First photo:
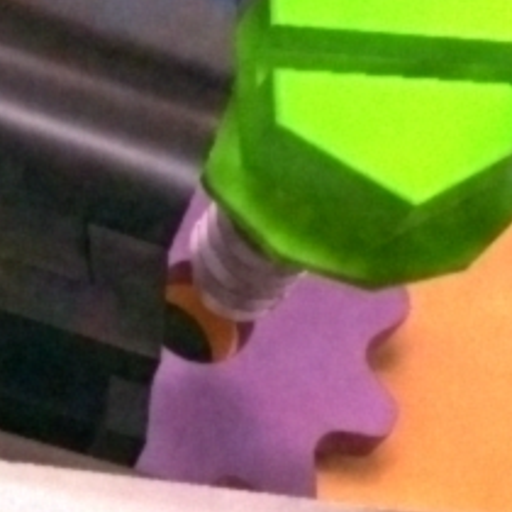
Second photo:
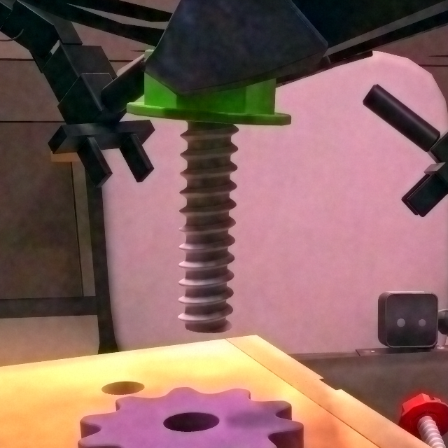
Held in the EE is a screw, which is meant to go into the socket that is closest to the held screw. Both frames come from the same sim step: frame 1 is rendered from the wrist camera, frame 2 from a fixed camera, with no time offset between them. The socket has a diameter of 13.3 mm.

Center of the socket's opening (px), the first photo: (200, 310)
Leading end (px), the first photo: (236, 274)
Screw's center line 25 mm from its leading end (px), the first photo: (300, 197)
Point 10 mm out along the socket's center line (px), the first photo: (220, 279)
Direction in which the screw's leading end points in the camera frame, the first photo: [-0.23, 0.36, 0.90]
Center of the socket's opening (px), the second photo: (191, 421)
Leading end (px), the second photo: (207, 327)
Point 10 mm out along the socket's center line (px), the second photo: (189, 382)
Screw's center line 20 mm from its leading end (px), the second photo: (209, 241)
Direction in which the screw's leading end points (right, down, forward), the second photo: [-0.08, 0.94, 0.33]
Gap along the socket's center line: 23.7 mm
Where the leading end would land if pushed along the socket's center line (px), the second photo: (211, 423)
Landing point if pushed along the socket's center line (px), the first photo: (189, 347)
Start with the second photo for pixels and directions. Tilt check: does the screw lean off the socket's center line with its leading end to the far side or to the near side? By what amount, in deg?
1 deg to the near side
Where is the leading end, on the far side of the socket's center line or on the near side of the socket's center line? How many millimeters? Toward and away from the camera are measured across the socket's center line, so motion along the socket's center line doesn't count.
1.8 mm to the near side
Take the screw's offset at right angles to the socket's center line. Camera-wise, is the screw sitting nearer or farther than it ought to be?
nearer
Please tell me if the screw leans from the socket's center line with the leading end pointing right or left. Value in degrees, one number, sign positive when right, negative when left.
-4
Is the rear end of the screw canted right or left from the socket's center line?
Right
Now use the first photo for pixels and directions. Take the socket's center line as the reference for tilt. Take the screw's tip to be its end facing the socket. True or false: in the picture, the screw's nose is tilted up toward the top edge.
True
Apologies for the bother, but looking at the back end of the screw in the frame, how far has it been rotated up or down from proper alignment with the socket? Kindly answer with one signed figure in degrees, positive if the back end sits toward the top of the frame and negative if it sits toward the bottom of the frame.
-4°
